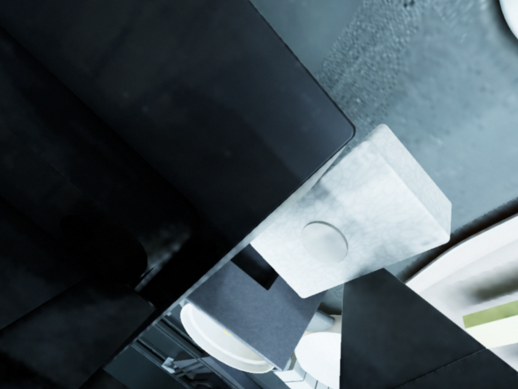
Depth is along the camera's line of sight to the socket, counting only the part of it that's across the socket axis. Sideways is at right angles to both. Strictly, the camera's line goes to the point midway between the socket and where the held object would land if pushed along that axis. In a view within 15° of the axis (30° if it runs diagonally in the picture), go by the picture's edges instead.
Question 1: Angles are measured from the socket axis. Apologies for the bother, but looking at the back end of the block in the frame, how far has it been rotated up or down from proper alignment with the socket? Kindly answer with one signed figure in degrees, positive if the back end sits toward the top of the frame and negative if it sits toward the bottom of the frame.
+3°
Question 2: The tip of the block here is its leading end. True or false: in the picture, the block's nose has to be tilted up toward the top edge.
True
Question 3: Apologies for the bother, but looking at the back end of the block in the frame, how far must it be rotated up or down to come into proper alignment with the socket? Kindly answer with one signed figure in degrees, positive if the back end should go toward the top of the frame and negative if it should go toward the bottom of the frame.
-3°
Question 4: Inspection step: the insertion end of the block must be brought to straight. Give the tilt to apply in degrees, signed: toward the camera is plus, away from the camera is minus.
-15°
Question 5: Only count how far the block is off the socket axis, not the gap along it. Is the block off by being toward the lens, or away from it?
Away from the lens, 3 mm.
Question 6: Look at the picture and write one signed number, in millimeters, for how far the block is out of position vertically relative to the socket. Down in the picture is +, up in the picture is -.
+9 mm
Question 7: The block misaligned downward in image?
Yes
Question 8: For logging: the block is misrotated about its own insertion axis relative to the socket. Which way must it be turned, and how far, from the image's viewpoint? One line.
counterclockwise 6 degrees
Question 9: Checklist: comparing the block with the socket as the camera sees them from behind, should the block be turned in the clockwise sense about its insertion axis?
No
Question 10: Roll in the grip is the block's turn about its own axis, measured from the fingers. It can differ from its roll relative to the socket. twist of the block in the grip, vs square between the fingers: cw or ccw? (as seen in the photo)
cw
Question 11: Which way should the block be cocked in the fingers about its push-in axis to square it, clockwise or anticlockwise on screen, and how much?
anticlockwise, 5°
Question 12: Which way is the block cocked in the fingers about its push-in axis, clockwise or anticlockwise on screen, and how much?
clockwise, 5°
